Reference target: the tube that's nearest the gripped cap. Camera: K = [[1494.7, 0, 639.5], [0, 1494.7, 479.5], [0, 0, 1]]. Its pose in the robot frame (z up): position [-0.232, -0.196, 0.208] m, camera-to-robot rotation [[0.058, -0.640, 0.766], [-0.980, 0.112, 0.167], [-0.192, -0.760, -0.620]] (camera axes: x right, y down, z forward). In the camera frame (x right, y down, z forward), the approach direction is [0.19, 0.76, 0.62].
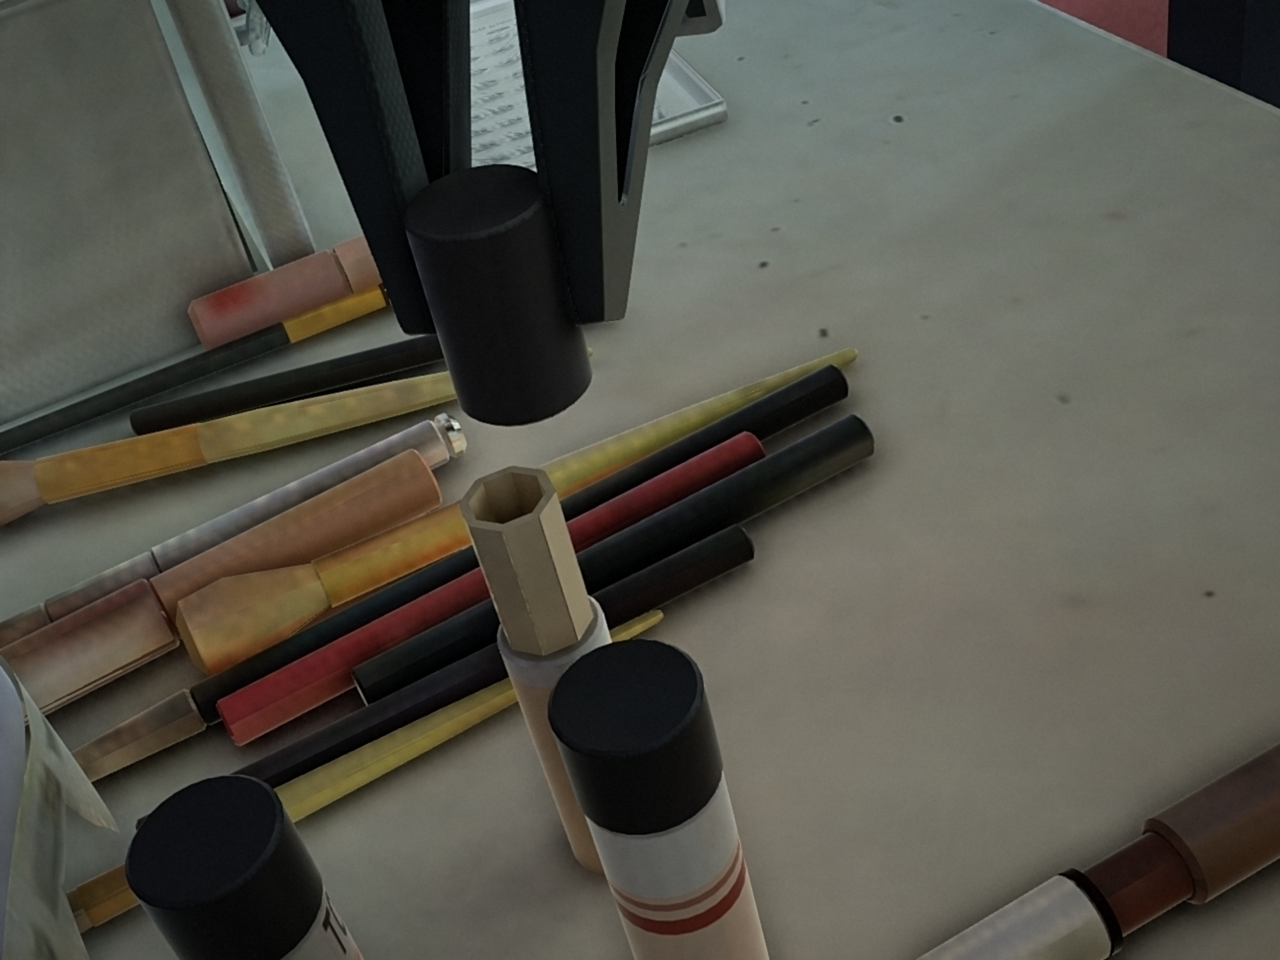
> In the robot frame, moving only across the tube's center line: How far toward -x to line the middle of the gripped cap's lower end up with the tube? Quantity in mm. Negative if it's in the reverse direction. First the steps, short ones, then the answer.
Move to the right ≈ -7.0 mm, along [0.30, -0.95, 0.00]
Move further from the camera ≈ 0.4 mm, along [0.95, 0.30, 0.00]
x: -7.0 × 0.3 + 0.4 × 0.95 = -1.7 mm
Answer: 1.7
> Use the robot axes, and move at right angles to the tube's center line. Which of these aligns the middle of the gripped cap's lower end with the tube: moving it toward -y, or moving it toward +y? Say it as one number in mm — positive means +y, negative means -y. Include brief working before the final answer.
Move to the right ≈ -7.0 mm, along [0.30, -0.95, 0.00]
Move further from the camera ≈ 0.4 mm, along [0.95, 0.30, 0.00]
y: -7.0 × -0.95 + 0.4 × 0.3 = 6.8 mm
Answer: 6.8
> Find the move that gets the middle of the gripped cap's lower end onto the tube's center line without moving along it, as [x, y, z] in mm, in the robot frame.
[-1.7, 6.8, 0.0]
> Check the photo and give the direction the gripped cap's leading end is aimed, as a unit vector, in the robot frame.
[0.00, 0.02, -1.00]
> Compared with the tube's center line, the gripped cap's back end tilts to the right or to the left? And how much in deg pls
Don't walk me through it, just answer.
1° right
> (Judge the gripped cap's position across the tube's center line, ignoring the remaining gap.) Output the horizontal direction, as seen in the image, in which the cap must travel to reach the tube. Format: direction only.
left
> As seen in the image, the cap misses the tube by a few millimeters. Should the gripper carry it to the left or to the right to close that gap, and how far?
To the left, 7.0 mm
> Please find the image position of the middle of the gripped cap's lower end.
(526, 387)
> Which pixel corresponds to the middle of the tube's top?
(507, 497)
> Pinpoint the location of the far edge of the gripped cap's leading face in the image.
(514, 352)
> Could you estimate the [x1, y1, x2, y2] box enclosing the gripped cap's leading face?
[459, 347, 593, 429]
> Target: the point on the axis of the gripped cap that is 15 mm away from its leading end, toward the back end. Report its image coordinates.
(500, 294)
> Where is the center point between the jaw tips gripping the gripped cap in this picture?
(515, 326)
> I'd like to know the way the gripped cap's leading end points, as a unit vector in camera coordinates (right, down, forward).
[0.17, 0.76, 0.62]
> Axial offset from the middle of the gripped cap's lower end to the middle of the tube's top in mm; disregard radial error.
17.2 mm
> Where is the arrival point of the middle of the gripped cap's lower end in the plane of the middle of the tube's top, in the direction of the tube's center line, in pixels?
(555, 484)
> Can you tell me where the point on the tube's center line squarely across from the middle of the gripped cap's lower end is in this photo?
(475, 401)
